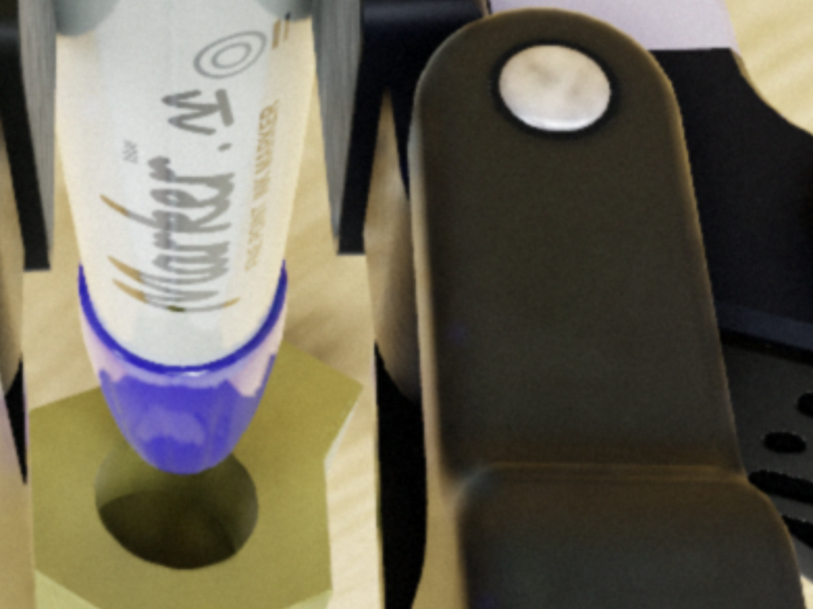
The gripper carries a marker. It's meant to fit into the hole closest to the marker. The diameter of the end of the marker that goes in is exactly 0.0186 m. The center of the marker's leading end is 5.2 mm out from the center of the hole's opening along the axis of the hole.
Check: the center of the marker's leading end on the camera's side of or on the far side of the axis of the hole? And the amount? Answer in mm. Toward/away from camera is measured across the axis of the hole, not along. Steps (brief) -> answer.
Leading end at (183, 416), hole at (176, 497)
Gap along the axis ≈ 5.2 mm
Pushed straight in, it lands at (176, 441)
Its miss has a component of 53.4 px away from the camera
Scale that way ≈ 6.43 px/mm
Offset = 53.4 / 6.43 = 8.3 mm
Final answer: 8.3 mm to the far side
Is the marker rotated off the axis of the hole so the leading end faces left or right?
right
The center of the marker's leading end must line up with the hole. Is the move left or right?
right
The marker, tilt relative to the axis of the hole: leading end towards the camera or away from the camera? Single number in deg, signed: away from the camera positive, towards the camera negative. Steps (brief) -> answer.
If it were straight, the marker would be seen about 38° from end-on
It's seen about 18° from end-on
Its rear end leans 38 - 18 = 20° towards the camera, so its leading end points away from the camera
Final answer: 20
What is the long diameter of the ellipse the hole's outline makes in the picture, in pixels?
167
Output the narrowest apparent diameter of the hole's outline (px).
136
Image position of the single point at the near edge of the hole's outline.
(157, 565)
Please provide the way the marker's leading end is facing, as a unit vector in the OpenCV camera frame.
[0.00, 0.39, 0.92]
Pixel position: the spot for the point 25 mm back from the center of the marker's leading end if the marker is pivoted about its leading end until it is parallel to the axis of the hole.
(221, 285)
